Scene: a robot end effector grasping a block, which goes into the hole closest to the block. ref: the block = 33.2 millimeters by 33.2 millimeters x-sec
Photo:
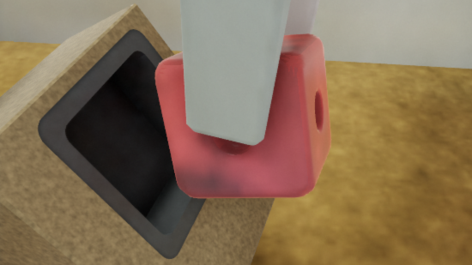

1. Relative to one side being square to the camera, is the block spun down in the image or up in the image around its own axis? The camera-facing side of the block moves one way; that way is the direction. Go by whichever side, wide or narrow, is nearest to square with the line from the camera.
down

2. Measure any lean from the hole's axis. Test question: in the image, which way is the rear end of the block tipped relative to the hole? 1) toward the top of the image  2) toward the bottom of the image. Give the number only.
2

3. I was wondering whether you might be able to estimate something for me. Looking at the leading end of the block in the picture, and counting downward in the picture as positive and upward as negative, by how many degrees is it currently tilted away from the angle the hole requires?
-16°

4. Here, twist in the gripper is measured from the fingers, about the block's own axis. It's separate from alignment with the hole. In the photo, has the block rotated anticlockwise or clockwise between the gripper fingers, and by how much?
It has rotated 2° clockwise between the fingers.

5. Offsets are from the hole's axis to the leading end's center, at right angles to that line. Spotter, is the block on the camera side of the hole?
No

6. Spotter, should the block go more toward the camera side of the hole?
Yes

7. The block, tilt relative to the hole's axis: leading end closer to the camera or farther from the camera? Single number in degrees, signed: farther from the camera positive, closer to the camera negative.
-13

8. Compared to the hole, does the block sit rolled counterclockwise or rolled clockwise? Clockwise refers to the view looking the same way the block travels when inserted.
clockwise

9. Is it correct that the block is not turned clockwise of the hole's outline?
No

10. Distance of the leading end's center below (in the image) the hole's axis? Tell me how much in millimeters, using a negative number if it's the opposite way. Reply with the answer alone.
-3.0

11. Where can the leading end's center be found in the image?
(191, 115)

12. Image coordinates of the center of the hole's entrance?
(153, 140)

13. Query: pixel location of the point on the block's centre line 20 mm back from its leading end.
(267, 112)

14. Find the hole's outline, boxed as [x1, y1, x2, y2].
[59, 46, 218, 240]

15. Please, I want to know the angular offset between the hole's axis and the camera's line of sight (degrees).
46

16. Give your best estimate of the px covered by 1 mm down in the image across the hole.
3.9

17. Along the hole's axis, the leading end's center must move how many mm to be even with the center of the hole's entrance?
11.7 mm

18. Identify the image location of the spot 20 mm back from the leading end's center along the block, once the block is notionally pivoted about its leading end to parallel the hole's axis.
(254, 92)

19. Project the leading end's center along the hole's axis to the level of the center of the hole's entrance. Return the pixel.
(158, 127)
